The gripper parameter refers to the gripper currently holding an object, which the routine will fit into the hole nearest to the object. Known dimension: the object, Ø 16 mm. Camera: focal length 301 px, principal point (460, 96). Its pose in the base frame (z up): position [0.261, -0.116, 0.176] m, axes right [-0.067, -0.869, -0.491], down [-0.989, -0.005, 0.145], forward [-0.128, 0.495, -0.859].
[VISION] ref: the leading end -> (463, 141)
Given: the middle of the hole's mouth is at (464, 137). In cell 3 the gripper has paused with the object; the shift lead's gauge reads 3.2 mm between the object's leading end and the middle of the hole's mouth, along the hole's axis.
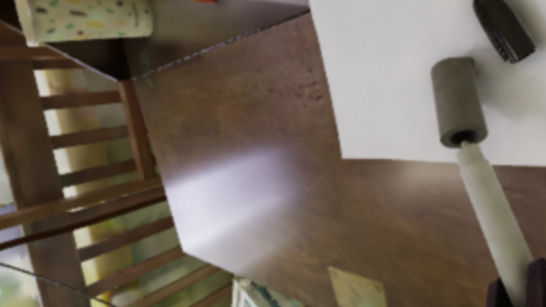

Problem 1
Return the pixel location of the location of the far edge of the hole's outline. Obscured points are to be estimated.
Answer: (465, 144)
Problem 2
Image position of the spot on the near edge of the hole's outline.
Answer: (462, 130)
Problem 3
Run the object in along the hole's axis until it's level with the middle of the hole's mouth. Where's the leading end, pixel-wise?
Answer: (462, 135)
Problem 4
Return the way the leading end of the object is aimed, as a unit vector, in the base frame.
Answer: [0.69, 0.58, -0.43]
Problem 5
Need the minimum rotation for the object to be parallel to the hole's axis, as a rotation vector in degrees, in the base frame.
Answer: [-7, 3, -8]
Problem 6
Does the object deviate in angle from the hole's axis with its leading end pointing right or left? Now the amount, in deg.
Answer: left, 11°
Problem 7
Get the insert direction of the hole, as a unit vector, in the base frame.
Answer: [0.73, 0.43, -0.53]
